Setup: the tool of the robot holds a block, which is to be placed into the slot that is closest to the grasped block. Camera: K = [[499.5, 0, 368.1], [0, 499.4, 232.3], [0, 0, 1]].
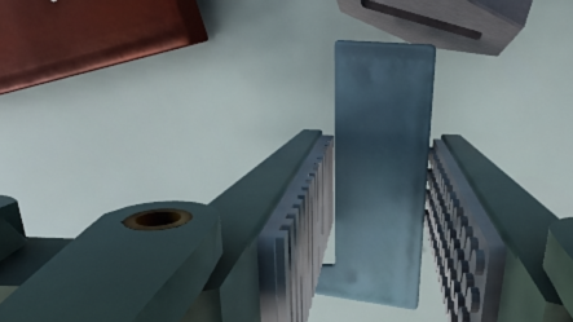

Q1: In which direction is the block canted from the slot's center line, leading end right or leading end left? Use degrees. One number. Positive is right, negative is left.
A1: -12
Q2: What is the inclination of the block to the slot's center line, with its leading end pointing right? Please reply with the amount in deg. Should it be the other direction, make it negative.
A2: -12
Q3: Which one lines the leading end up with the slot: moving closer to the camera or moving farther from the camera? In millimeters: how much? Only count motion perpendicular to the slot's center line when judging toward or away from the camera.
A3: farther, 0.5 mm
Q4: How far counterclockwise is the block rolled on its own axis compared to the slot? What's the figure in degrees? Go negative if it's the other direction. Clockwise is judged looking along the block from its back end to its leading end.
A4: 8
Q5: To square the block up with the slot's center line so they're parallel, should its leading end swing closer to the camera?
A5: no
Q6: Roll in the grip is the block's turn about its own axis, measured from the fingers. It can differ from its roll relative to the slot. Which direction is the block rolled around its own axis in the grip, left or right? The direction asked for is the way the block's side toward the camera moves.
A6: left
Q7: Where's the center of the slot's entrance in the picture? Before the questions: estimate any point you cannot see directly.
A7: (421, 19)
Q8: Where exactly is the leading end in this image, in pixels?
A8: (384, 41)
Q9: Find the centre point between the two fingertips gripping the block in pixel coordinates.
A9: (379, 182)
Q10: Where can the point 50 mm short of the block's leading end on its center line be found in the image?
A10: (369, 249)
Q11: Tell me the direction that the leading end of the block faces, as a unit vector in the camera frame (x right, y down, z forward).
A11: [0.07, -0.93, -0.36]
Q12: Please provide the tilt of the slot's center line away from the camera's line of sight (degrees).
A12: 74°
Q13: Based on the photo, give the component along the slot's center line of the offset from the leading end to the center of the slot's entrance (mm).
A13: 6.6 mm
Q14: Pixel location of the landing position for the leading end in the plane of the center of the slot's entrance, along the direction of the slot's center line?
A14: (393, 10)
